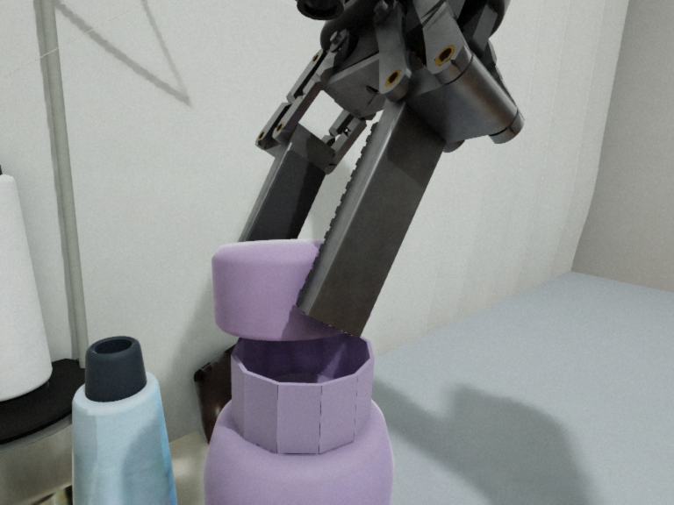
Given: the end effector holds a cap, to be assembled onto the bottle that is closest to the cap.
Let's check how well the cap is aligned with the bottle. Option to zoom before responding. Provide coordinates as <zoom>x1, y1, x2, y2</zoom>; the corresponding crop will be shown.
<zoom>100, 190, 370, 460</zoom>
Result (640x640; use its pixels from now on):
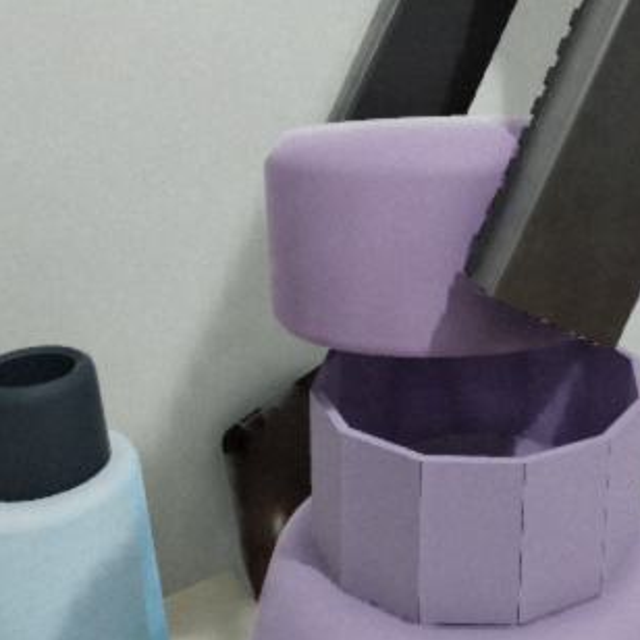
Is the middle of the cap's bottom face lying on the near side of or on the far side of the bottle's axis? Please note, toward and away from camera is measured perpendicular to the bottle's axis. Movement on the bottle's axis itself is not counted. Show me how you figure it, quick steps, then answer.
Lower end at [461, 300], bottle at [483, 373]
Gap along the axis ≈ 8.6 mm
Pushed straight on, it lands at [460, 352]
Its miss has a component of 20.8 px to the far side
Scale that way ≈ 2.95 px/mm
Offset = 20.8 / 2.95 = 7.1 mm
Final answer: far side
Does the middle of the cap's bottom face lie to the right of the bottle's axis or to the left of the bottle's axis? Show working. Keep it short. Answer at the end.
Lower end at [461, 300], bottle at [483, 373]
Gap along the axis ≈ 8.6 mm
Pushed straight on, it lands at [460, 352]
Its miss has a component of 23.8 px left
Scale that way ≈ 6.59 px/mm
Offset = 23.8 / 6.59 = 3.6 mm
Final answer: left
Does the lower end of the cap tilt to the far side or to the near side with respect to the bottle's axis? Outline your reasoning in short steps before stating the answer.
Lower end at [461, 300]
20 mm back along its center line: [457, 171]
If it were straight, that would be at [464, 175]
The difference has a component of 4.4 px to the far side
At about 1.71 px/mm, that's 4.4 / 1.71 = 2.6 mm
Its tail end leans asin(2.6 / 20) = 7° that way, so its lower end points to the near side
Final answer: near side
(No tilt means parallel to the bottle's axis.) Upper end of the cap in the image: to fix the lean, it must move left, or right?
right
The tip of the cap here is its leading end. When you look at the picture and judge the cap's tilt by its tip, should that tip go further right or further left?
The tip should go further left.
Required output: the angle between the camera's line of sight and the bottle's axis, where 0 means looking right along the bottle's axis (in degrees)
63 degrees
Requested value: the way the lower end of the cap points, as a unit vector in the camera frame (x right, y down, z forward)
[0.02, 0.99, 0.10]
